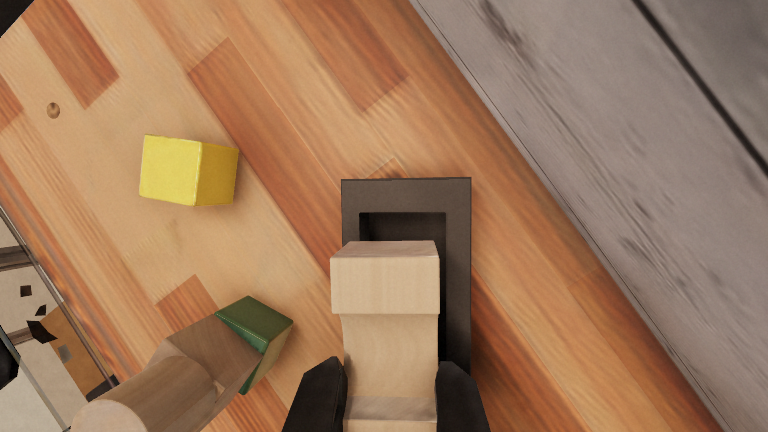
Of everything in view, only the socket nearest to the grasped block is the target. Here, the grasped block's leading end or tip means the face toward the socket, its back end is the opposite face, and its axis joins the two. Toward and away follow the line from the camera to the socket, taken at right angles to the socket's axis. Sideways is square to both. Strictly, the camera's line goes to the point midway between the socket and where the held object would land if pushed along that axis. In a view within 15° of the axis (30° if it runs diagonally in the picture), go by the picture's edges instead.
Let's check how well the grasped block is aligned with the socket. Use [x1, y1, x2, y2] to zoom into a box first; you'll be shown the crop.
[210, 112, 530, 432]
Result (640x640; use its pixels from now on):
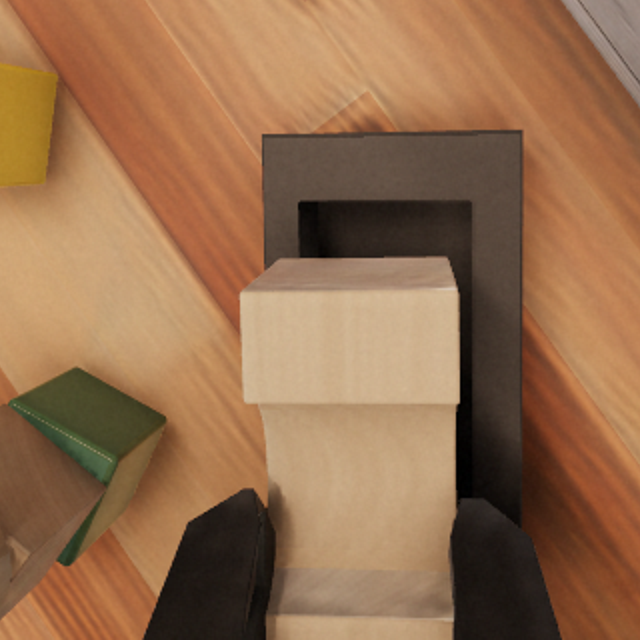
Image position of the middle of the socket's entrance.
(385, 369)
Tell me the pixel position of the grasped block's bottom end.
(366, 430)
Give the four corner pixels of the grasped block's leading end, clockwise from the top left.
(278, 258), (448, 256), (453, 599), (288, 595)
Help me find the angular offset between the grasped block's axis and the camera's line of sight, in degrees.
21
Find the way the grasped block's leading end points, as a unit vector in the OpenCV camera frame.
[0.09, -0.08, 0.99]
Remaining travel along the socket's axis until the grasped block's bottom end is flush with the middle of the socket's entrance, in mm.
13.7 mm
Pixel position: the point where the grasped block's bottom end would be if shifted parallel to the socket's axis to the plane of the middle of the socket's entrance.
(377, 404)
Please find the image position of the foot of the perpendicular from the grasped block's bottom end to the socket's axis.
(374, 391)
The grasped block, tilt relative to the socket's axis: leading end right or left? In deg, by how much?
5° left
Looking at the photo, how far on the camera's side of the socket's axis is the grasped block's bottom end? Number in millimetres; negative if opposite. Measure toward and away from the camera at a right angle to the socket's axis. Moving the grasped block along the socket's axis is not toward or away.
-7.0
